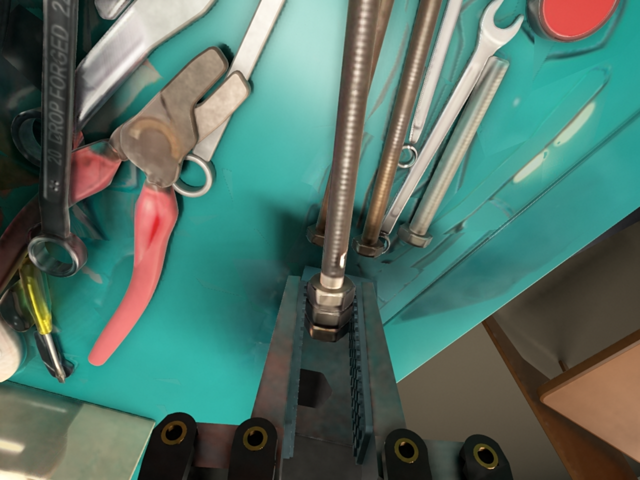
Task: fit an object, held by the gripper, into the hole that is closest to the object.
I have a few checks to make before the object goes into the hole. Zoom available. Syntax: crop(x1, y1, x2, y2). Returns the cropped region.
crop(200, 110, 560, 470)
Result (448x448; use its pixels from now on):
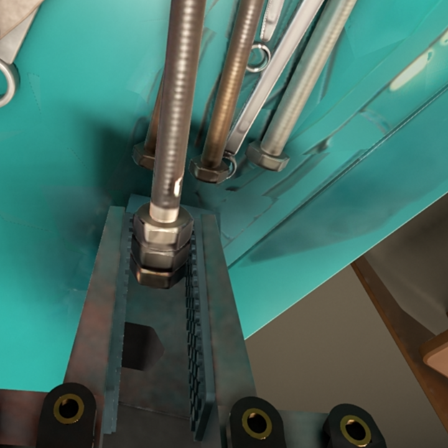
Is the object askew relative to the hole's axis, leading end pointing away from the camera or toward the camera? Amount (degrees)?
3 degrees toward
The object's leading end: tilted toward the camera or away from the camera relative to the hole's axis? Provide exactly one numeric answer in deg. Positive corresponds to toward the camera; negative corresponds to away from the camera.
3
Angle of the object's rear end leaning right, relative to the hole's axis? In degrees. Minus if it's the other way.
-6
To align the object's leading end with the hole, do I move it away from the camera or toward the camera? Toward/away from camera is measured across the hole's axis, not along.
toward
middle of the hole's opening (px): [135, 345]
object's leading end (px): [156, 272]
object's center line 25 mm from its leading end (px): [164, 208]
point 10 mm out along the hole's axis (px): [139, 325]
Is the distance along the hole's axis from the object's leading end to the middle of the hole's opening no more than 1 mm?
no
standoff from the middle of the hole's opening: 24 mm
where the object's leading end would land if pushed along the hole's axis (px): [144, 322]
